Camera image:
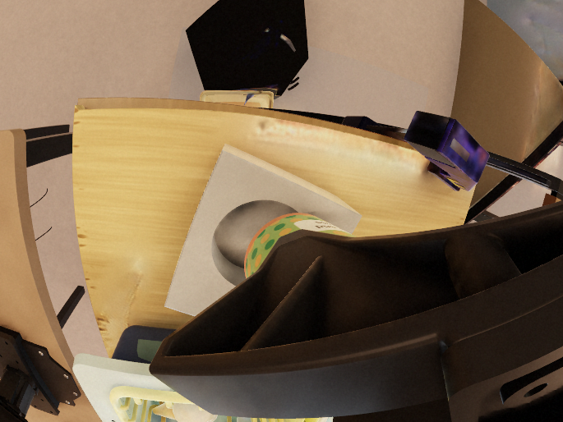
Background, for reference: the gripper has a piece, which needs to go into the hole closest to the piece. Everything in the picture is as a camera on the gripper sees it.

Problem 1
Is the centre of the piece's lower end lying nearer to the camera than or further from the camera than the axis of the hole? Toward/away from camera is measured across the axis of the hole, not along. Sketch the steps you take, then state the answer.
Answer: Leading end at (294, 262), hole at (262, 249)
Gap along the axis ≈ 12.0 mm
Pushed straight in, it lands at (290, 252)
Its miss has a component of 12.3 px further from the camera
Scale that way ≈ 1.4 px/mm
Offset = 12.3 / 1.4 = 8.8 mm
Answer: further

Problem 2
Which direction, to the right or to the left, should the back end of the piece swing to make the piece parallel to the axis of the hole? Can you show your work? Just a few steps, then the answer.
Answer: Leading end at (294, 262)
10 mm back along its center line: (300, 268)
If it were straight, that would be at (298, 270)
The difference has a component of 2.6 px to the right
At about 1.77 px/mm, that's 2.6 / 1.77 = 1.5 mm
Its back end leans asin(1.5 / 10) = 9° that way, so its leading end points to the left
Answer: left

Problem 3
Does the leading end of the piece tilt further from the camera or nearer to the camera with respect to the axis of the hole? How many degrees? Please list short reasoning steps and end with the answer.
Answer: Leading end at (294, 262)
10 mm back along its center line: (300, 268)
If it were straight, that would be at (298, 270)
The difference has a component of 1.0 px nearer to the camera
At about 1.46 px/mm, that's 1.0 / 1.46 = 0.7 mm
Its back end leans asin(0.7 / 10) = 4° that way, so its leading end points further from the camera
Answer: 4° further

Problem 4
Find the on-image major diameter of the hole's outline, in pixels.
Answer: 101

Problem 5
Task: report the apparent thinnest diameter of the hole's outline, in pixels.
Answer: 90

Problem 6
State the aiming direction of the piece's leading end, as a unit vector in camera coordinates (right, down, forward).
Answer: [-0.35, -0.26, 0.90]

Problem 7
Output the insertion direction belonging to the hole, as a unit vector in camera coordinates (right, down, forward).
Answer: [-0.23, -0.37, 0.90]

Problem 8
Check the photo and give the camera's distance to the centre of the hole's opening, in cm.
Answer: 16.6 cm
